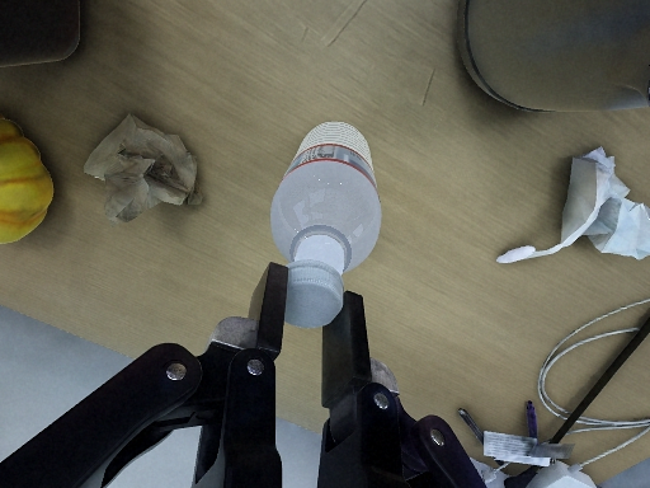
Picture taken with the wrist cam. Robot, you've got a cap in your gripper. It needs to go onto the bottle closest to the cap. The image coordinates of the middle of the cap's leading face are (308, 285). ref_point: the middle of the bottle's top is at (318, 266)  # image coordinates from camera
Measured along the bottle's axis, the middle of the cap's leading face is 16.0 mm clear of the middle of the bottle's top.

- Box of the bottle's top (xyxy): [293, 244, 343, 286]
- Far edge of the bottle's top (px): (315, 286)
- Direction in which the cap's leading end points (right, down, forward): [0.01, -0.63, 0.77]
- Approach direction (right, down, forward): [0.06, -0.48, 0.88]
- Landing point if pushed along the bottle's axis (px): (312, 264)

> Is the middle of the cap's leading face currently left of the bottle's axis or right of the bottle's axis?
Left

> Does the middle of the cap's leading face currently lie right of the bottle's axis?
No

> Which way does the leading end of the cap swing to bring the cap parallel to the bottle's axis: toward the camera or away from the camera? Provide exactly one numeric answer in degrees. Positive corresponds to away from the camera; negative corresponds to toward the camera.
10

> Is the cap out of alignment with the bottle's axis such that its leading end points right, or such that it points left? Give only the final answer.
Left
